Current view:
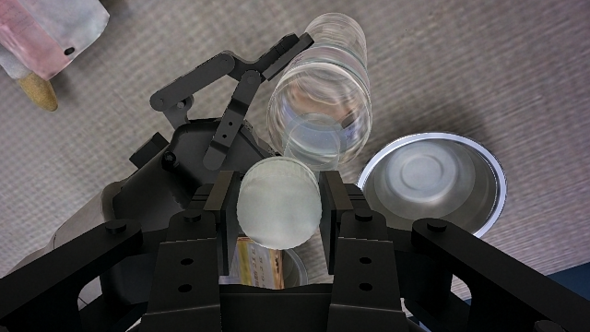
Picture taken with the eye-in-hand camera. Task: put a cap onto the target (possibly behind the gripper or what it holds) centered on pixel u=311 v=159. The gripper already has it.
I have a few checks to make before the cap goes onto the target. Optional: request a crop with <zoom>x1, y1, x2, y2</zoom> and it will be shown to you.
<zoom>220, 110, 380, 270</zoom>
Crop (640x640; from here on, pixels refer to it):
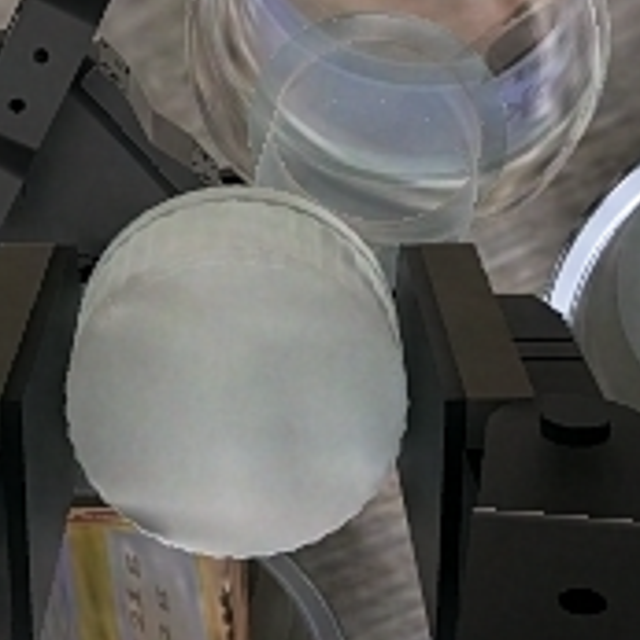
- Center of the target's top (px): [363, 197]
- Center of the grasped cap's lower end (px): [238, 338]
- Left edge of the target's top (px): [254, 172]
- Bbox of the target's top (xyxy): [254, 97, 475, 291]
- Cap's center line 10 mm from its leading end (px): [235, 382]
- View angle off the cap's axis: 23°
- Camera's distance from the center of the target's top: 19.1 cm
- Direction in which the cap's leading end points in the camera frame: [-0.01, -0.33, 0.94]
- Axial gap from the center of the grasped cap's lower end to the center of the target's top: 33.8 mm
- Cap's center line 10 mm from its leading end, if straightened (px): [221, 399]
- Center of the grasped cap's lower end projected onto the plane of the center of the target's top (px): [284, 173]
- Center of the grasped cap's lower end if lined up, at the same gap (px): [332, 365]
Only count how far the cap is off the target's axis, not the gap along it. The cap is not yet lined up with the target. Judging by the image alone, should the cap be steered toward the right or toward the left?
Toward the right
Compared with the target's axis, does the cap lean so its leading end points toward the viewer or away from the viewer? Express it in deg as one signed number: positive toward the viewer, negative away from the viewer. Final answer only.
-12
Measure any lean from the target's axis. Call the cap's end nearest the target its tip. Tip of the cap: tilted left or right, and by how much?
Left by 5°
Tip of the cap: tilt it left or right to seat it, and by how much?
Right by 5°
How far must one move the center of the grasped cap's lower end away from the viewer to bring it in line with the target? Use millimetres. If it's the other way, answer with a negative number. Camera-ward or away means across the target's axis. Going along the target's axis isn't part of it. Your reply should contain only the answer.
0.7
